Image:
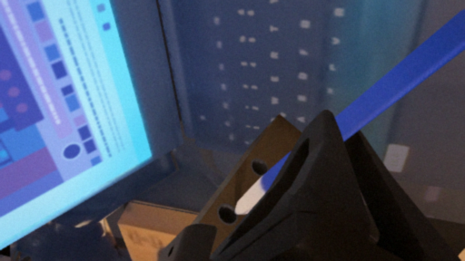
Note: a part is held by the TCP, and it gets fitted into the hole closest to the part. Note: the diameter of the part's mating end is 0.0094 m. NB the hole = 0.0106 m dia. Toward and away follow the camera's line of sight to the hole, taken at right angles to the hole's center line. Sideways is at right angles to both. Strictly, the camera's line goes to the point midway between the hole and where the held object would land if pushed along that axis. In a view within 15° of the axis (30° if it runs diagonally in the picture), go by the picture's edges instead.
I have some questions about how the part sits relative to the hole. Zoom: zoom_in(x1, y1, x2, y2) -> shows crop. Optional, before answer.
zoom_in(190, 140, 290, 240)
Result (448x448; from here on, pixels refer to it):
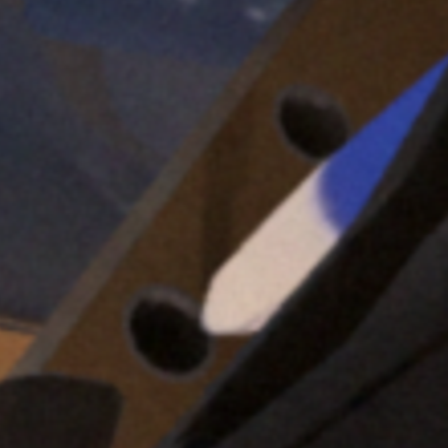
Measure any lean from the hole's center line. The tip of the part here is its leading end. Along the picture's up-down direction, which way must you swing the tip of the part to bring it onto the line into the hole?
Downward
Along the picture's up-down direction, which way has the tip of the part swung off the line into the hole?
Upward
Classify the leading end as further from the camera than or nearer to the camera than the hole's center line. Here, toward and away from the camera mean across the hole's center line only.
Further
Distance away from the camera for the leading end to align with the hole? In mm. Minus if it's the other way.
-4.4
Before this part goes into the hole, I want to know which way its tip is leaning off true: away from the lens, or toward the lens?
Away from the lens
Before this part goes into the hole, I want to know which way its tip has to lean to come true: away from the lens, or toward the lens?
Toward the lens
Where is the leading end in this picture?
(211, 323)
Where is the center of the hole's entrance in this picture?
(170, 332)
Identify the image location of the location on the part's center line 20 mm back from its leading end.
(294, 257)
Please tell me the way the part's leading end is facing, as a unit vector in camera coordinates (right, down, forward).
[-0.45, 0.51, 0.73]
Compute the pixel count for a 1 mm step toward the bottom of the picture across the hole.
8.5
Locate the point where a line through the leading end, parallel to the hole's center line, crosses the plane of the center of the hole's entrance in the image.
(205, 328)
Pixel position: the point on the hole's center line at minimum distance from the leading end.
(175, 327)
